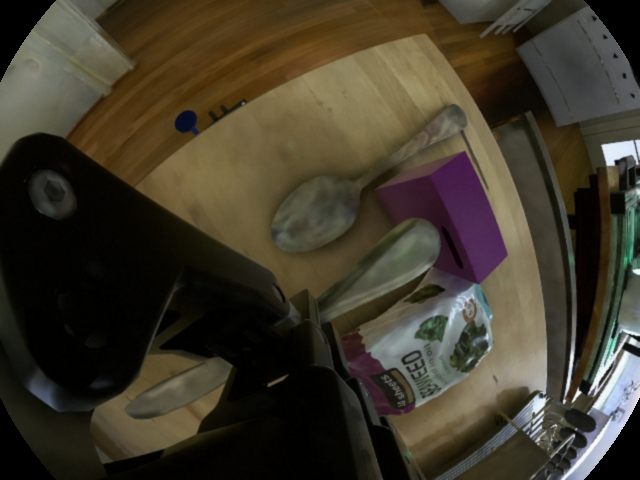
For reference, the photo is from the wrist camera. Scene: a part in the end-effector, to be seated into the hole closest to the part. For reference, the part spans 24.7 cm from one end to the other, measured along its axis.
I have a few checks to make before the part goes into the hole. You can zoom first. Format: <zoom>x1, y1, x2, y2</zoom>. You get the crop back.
<zoom>230, 20, 490, 280</zoom>
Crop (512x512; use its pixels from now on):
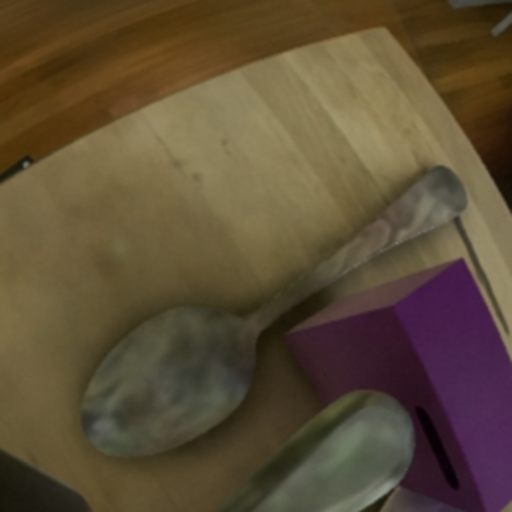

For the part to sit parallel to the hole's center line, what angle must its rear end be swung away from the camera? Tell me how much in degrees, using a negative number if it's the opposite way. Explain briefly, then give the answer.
If it were straight, the part would be seen about 64° from end-on
It's seen about 68° from end-on
Its rear end leans 68 - 64 = 4° farther from the camera, so its leading end points closer to the camera
Answer: -4

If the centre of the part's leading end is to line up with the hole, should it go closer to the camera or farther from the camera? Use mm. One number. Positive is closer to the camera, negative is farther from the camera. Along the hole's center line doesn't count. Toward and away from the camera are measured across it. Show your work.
Leading end at (407, 414), hole at (438, 449)
Gap along the axis ≈ 6.4 mm
Pushed straight in, it lands at (425, 399)
Its miss has a component of 19.7 px closer to the camera
Scale that way ≈ 1.79 px/mm
Offset = 19.7 / 1.79 = 11.0 mm
Answer: -11.0

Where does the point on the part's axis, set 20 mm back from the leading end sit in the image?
(343, 462)

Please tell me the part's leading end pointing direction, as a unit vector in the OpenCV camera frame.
[0.82, -0.57, -0.03]

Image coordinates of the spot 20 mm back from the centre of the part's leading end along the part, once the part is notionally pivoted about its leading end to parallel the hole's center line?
(344, 462)

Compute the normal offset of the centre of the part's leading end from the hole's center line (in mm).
16.2
